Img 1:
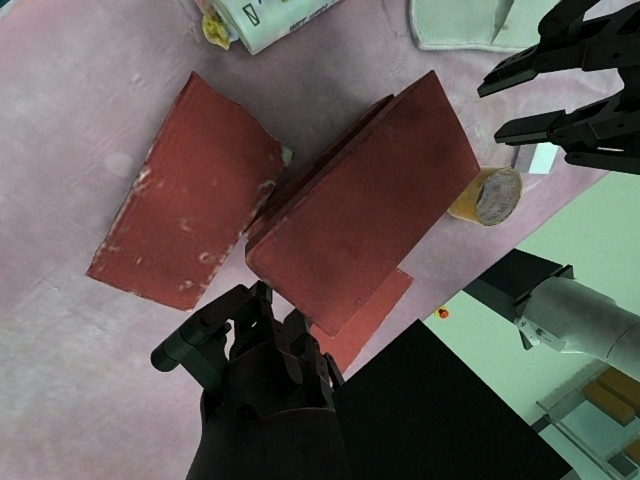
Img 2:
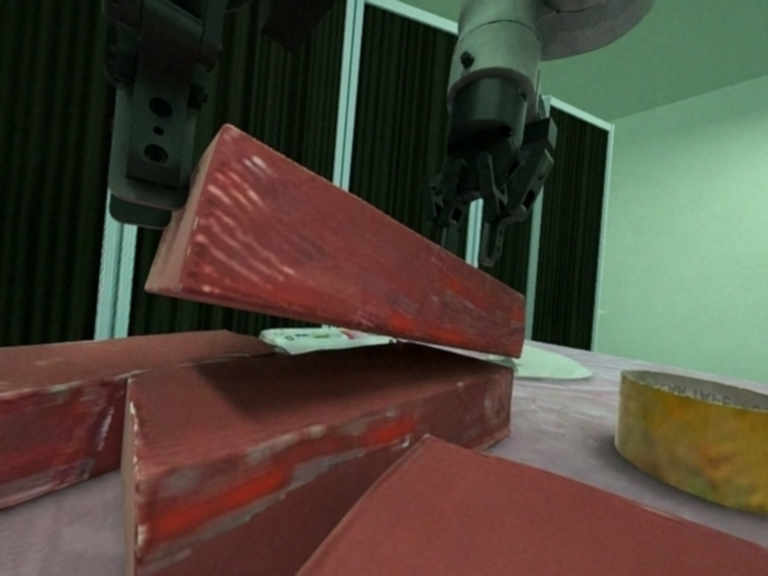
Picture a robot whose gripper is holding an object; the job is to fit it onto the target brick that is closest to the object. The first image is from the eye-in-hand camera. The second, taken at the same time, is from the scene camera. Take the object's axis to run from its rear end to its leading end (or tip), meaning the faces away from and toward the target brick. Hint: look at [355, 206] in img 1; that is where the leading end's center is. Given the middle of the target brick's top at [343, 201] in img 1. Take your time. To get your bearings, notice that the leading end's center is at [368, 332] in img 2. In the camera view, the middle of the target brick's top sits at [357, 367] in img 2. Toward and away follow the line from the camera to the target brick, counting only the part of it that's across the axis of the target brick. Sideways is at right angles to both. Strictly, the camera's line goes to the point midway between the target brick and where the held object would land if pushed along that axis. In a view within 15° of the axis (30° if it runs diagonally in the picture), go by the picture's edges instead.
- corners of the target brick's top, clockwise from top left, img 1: [237, 231], [394, 90], [436, 175], [303, 290]
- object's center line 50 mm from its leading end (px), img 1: [382, 207]
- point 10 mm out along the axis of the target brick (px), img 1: [346, 202]
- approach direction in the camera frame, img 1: [-0.24, -0.34, 0.91]
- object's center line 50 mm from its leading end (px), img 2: [381, 262]
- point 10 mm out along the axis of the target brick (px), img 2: [358, 353]
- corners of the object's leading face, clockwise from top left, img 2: [141, 291], [178, 292], [521, 359], [414, 341]
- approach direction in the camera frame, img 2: [-0.08, 1.00, 0.00]
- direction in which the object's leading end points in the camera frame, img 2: [-0.17, 0.97, -0.17]
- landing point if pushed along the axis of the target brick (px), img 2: [365, 368]
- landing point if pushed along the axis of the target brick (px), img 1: [348, 202]

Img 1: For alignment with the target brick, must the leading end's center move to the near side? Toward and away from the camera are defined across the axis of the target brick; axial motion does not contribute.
yes

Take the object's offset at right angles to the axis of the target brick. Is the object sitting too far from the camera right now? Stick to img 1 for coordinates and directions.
Yes

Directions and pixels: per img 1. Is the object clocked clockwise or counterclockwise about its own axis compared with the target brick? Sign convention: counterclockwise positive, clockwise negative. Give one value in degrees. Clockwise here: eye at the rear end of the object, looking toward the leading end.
1

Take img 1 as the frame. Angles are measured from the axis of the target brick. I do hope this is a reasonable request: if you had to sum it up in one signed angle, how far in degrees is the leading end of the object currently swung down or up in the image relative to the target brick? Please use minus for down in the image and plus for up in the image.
-11°

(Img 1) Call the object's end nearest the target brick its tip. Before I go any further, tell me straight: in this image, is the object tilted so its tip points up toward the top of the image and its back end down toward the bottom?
No

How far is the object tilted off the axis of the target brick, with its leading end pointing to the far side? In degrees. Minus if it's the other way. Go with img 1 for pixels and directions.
-1

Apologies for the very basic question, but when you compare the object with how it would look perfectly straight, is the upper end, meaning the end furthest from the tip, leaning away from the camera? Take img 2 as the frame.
Yes

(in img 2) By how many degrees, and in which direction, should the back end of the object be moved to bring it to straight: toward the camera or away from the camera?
10°, toward the camera
